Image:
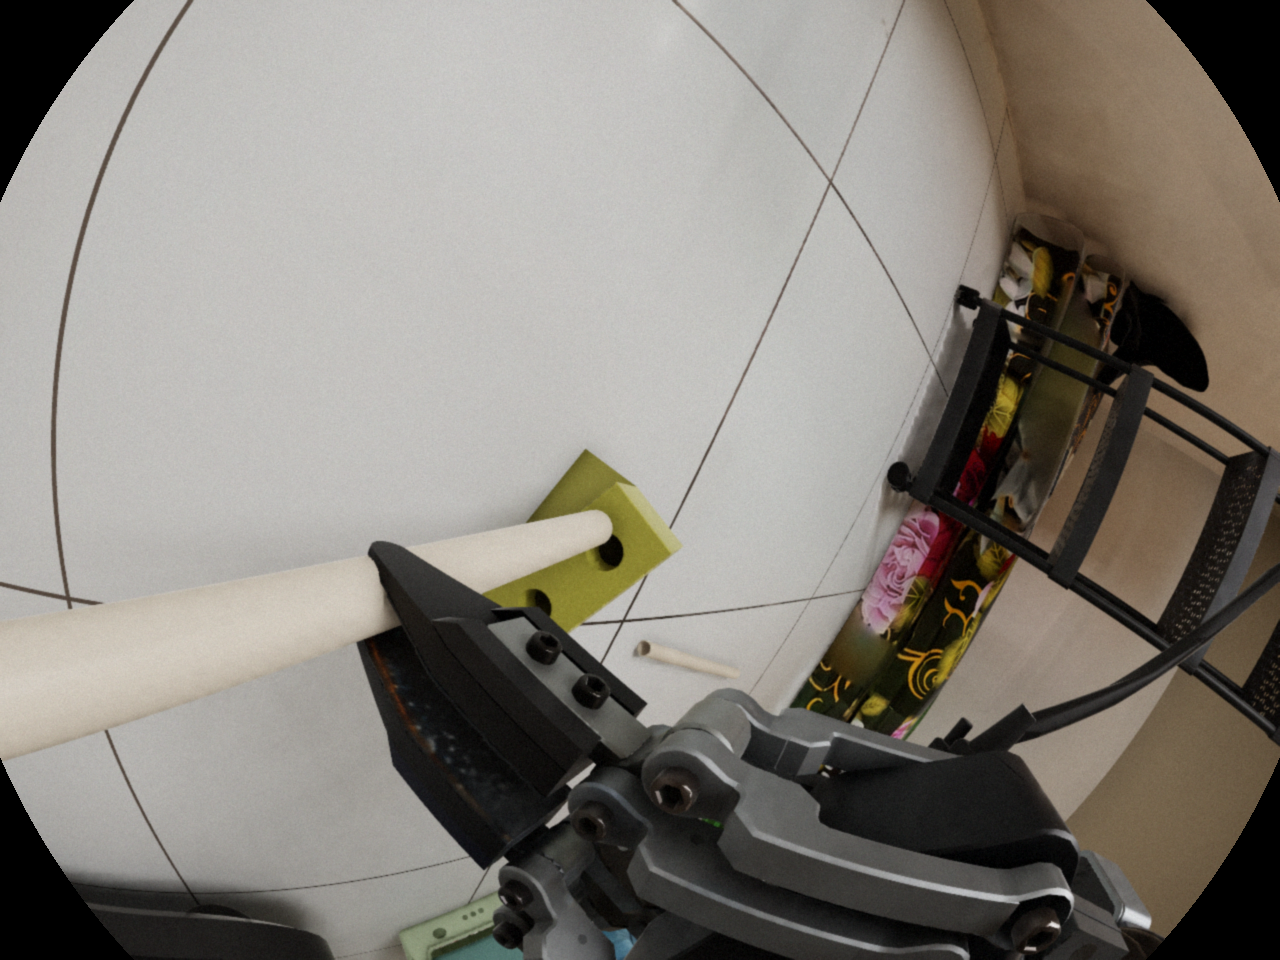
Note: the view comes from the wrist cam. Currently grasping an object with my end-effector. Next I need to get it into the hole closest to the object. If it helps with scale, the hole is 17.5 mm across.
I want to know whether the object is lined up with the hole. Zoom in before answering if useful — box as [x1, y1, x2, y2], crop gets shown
[540, 450, 680, 590]
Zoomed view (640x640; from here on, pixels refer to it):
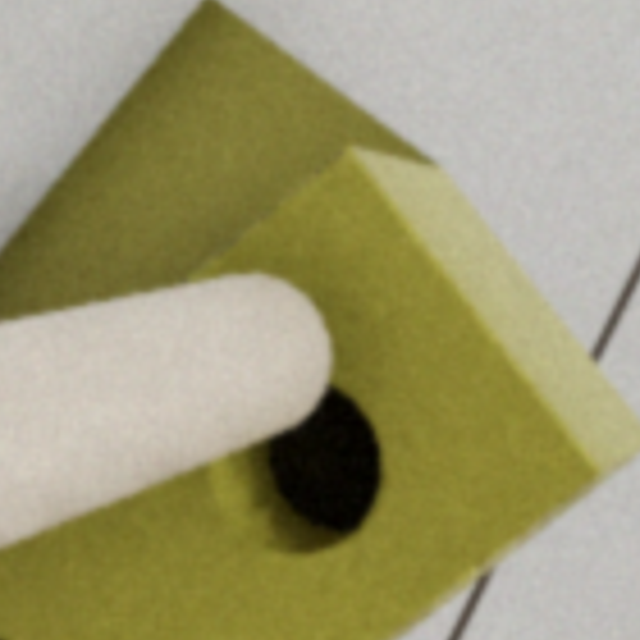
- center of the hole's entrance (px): [294, 465]
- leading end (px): [253, 354]
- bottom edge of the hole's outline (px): [310, 554]
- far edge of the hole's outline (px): [209, 479]
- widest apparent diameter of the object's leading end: 163 px
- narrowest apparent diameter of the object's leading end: 150 px
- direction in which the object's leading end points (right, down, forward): [0.26, -0.02, 0.96]
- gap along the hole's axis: 4.5 mm
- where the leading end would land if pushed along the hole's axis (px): [267, 353]
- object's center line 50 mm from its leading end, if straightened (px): [54, 372]
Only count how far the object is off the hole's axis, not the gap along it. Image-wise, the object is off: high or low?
High
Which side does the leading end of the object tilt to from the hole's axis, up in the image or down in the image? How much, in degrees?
up, 4°
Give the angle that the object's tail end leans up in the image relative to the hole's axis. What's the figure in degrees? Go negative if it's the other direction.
-4
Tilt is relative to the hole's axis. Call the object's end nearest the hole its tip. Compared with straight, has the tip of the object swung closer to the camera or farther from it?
closer
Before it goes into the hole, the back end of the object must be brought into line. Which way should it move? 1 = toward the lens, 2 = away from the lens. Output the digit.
1
